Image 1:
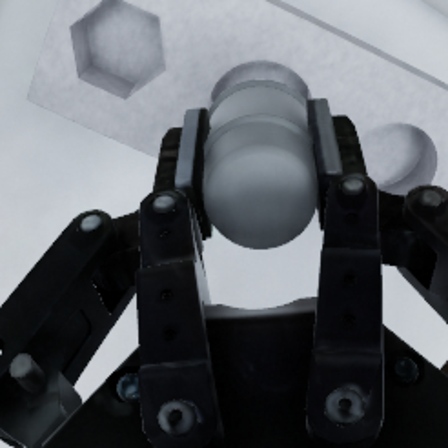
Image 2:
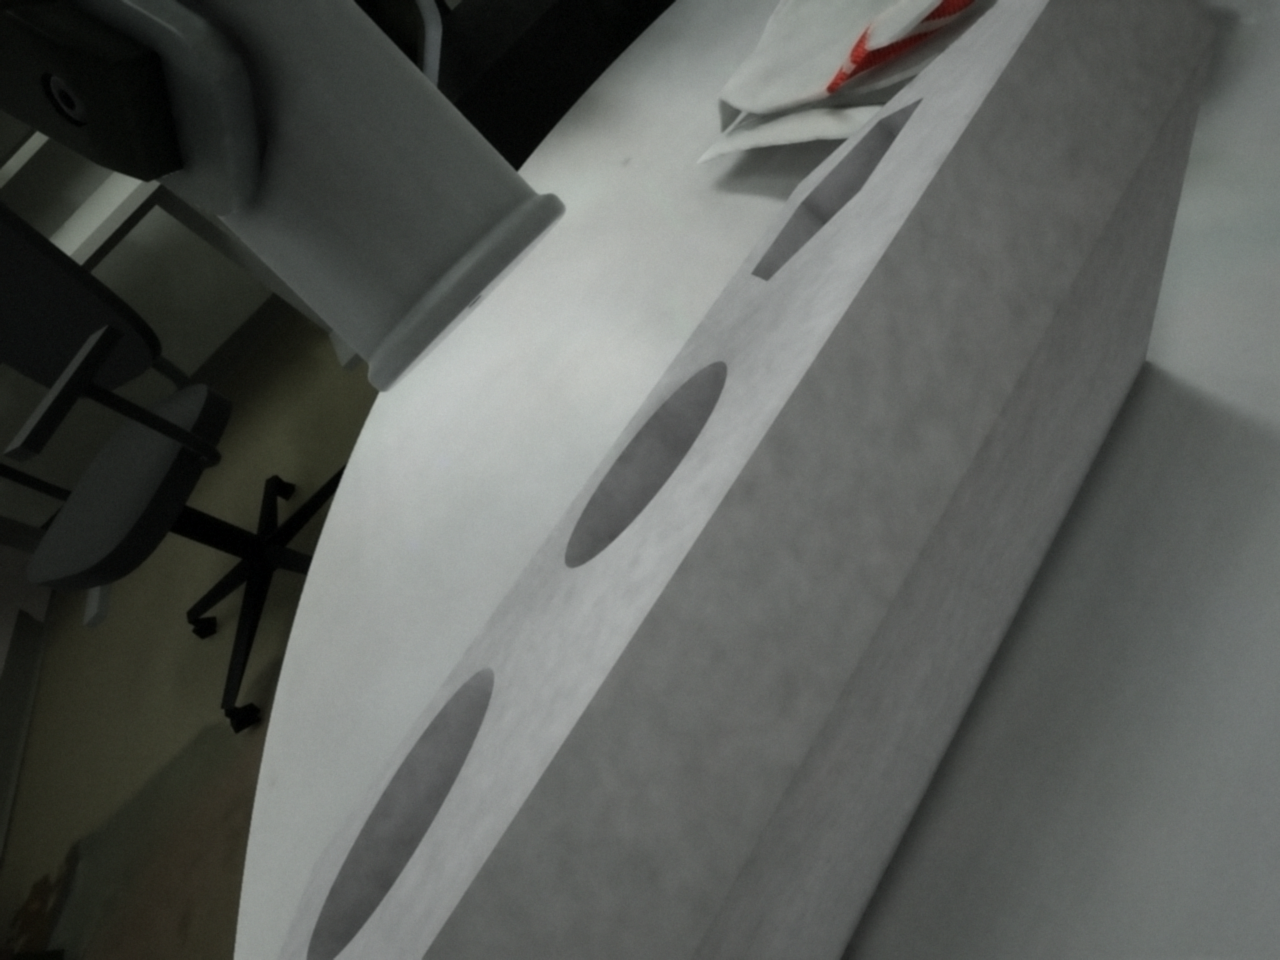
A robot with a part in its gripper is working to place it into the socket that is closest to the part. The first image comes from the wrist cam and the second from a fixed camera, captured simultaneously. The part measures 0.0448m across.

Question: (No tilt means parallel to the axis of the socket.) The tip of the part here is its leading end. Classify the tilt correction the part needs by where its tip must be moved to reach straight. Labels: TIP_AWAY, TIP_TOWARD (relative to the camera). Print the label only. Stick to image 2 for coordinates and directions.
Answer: TIP_TOWARD
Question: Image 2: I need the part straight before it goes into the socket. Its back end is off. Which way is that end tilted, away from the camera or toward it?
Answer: Toward the camera.
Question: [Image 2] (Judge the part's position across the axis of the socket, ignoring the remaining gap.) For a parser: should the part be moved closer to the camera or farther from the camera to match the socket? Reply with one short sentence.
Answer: It should be moved farther from the camera.
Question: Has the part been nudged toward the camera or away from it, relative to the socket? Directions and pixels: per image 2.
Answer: Toward it
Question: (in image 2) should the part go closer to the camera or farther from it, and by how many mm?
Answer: farther from the camera, 3.8 mm
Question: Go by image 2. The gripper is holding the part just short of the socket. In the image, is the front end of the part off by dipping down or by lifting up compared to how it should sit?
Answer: down
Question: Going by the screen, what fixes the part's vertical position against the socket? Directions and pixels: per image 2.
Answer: Bring it lower
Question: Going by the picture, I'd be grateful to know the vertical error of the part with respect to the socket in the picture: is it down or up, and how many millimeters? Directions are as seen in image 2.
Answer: Up, 4.4 mm
